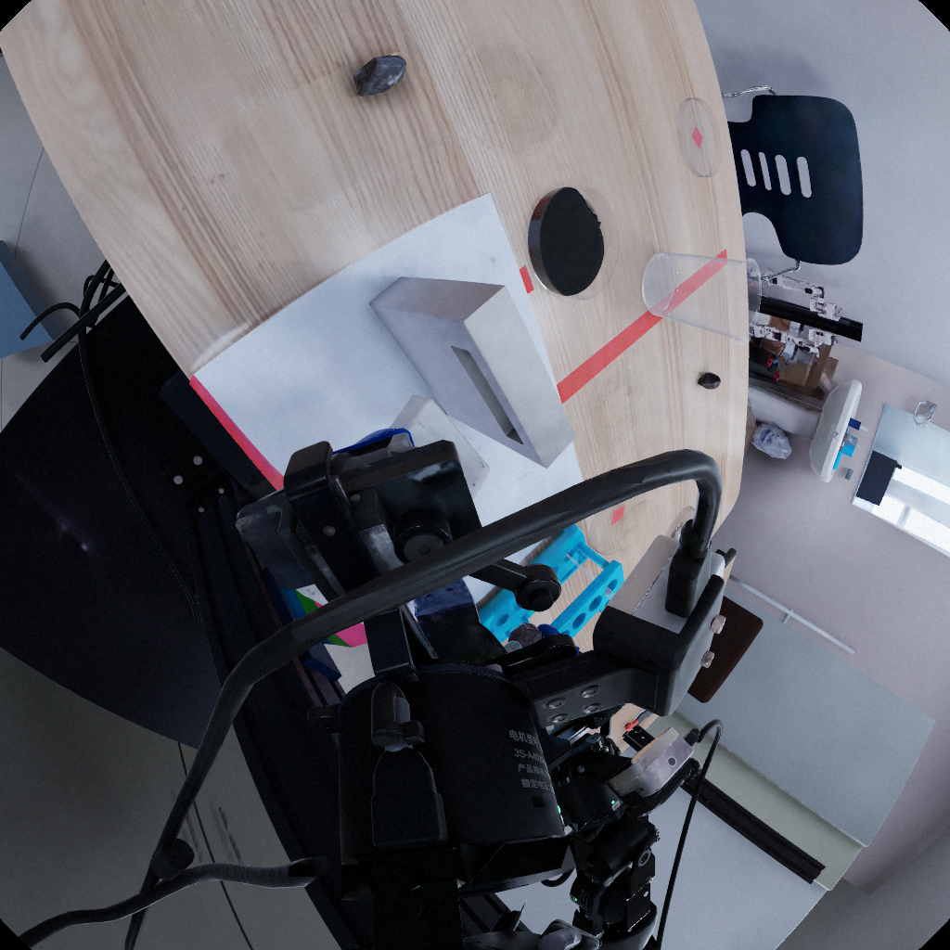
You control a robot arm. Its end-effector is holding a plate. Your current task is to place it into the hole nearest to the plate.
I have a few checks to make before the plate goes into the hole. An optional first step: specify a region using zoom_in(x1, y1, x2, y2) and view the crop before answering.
zoom_in(310, 320, 550, 560)
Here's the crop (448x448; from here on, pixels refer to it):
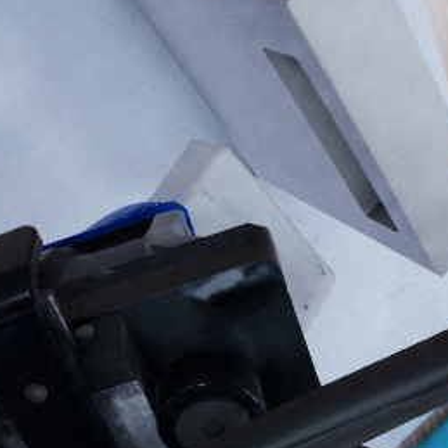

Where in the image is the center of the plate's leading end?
(273, 210)

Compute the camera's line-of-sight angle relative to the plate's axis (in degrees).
71 deg

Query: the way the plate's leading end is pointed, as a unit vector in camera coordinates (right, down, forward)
[0.51, -0.82, 0.27]

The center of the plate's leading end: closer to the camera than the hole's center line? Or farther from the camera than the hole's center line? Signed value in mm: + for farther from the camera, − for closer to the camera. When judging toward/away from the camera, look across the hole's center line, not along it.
+11

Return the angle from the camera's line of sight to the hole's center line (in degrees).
72 deg

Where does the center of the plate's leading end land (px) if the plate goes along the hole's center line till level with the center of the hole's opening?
(327, 156)

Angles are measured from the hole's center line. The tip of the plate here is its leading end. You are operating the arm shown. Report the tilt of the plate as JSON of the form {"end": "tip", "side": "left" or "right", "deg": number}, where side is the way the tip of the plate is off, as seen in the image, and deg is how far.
{"end": "tip", "side": "left", "deg": 11}

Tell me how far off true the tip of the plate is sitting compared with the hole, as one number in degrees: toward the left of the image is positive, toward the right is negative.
11°

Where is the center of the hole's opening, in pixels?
(335, 146)

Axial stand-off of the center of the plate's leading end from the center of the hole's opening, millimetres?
21 mm

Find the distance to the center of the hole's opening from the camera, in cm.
21.6 cm

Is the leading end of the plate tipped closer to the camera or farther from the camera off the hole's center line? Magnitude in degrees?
farther, 7 deg

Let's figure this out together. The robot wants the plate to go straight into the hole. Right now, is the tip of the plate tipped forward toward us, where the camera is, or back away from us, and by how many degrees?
Back away from us, 7 degrees.
